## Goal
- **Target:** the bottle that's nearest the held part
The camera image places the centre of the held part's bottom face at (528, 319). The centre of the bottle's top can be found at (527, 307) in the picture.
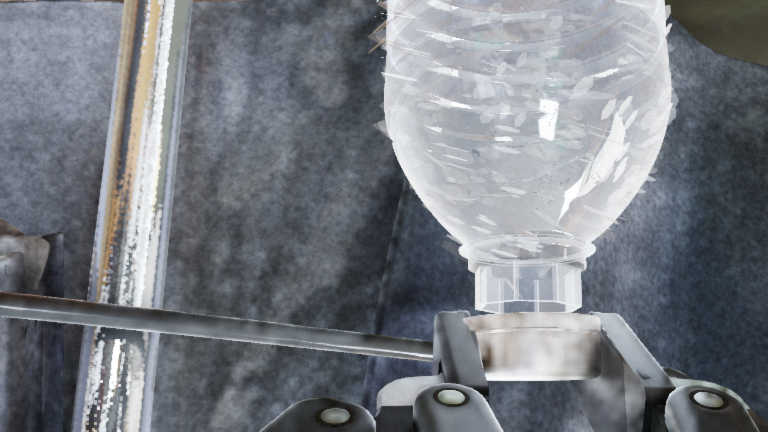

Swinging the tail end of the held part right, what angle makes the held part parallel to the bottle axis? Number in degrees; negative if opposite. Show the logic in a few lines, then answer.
Leading end at (528, 319)
10 mm back along its center line: (531, 369)
If it were straight, that would be at (529, 369)
The difference has a component of 1.1 px right
At about 5.0 px/mm, that's 1.1 / 5.0 = 0.2 mm
Its tail end leans asin(0.2 / 10) = 1° that way, so its leading end points left
Answer: -1

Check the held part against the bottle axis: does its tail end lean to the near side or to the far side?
far side

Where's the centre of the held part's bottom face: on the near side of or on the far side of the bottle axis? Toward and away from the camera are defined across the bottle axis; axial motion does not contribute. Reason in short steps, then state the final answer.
Leading end at (528, 319), bottle at (527, 307)
Gap along the axis ≈ 3.5 mm
Pushed straight on, it lands at (528, 303)
Its miss has a component of 5.0 px to the near side
Scale that way ≈ 0.71 px/mm
Offset = 5.0 / 0.71 = 7.0 mm
Answer: near side

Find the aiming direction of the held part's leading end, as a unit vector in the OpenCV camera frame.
[0.00, -0.97, 0.24]

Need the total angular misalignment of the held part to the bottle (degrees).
2 degrees
